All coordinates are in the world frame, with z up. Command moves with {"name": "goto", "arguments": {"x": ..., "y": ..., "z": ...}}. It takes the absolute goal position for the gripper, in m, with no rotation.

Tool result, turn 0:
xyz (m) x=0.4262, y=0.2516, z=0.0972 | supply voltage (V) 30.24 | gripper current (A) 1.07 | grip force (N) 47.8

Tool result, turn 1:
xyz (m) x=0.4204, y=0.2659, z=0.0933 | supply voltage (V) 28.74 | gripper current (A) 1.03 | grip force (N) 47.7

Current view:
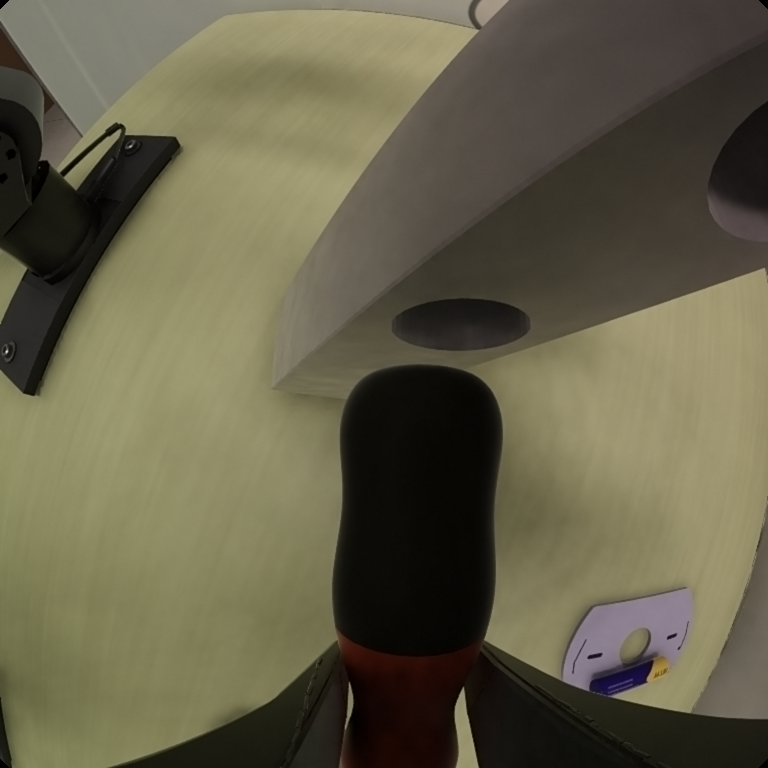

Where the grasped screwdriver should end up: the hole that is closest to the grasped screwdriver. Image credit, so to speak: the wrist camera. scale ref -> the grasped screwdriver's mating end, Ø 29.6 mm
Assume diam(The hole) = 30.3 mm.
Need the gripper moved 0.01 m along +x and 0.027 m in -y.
{"name": "goto", "arguments": {"x": 0.4304, "y": 0.2389, "z": 0.0933}}
